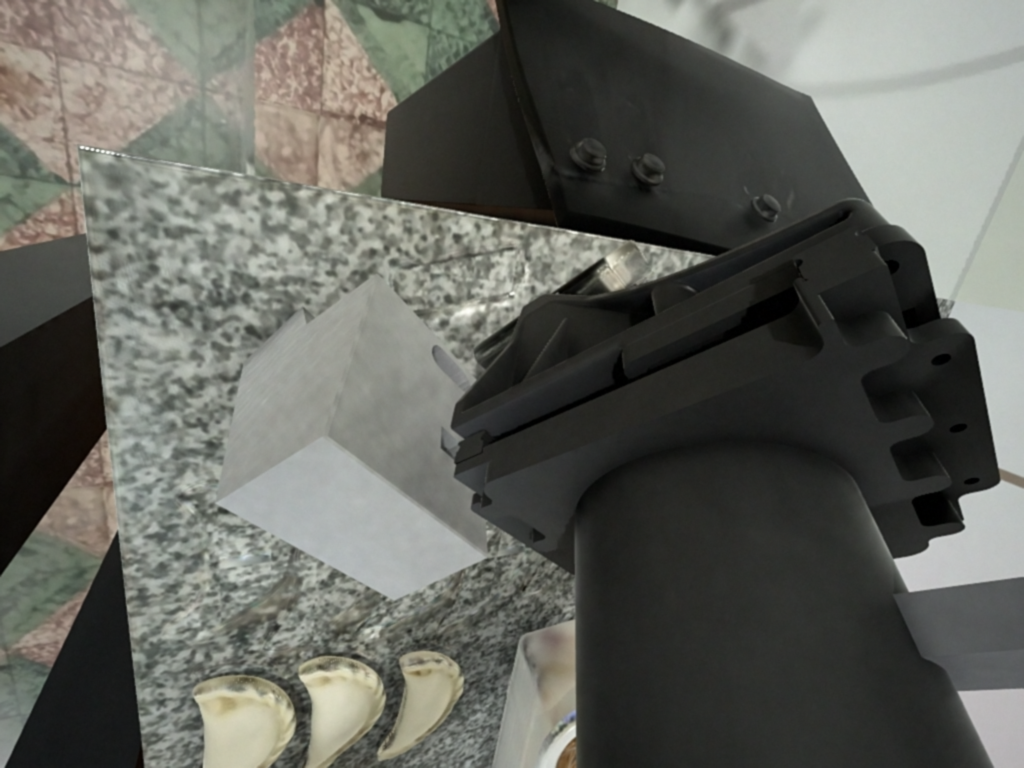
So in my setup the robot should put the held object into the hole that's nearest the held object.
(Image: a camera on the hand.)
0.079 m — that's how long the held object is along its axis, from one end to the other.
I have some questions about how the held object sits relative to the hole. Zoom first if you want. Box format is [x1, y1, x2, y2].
[400, 180, 680, 460]
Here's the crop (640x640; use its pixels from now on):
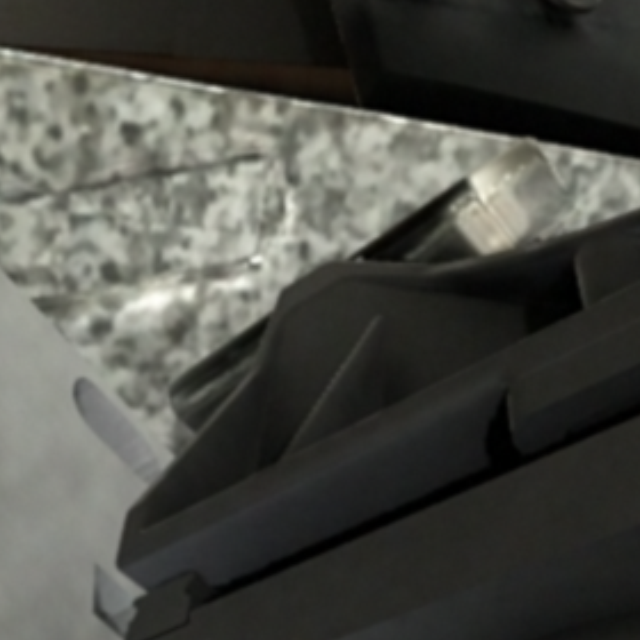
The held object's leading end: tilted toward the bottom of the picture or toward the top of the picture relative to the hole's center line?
down
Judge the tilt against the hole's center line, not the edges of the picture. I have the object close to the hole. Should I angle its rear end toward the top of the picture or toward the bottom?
Bottom
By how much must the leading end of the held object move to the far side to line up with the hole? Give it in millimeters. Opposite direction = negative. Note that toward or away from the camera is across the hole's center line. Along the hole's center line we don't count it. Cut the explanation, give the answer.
-6.5
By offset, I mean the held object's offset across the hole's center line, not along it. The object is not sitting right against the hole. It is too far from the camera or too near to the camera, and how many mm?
Too far from the camera, by 6.5 mm.
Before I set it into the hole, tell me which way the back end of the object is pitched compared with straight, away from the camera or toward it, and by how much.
Toward the camera by 6°
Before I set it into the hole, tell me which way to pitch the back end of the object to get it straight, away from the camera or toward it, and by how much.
Away from the camera by 6°
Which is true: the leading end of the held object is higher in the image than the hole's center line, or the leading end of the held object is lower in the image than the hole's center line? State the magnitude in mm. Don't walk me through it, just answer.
lower, 7.5 mm
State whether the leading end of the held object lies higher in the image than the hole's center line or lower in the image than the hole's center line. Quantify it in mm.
lower, 7.5 mm
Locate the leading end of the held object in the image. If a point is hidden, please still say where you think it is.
[204, 428]
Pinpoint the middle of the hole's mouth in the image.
[119, 434]
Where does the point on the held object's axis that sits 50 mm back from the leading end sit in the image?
[420, 285]
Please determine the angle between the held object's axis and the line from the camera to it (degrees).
66°
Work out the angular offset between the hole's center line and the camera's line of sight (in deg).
68°
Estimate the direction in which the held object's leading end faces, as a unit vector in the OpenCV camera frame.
[-0.78, 0.49, 0.38]
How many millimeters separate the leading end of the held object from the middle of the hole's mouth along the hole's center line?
13.1 mm
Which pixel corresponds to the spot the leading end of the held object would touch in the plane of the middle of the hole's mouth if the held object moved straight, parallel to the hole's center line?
[150, 460]
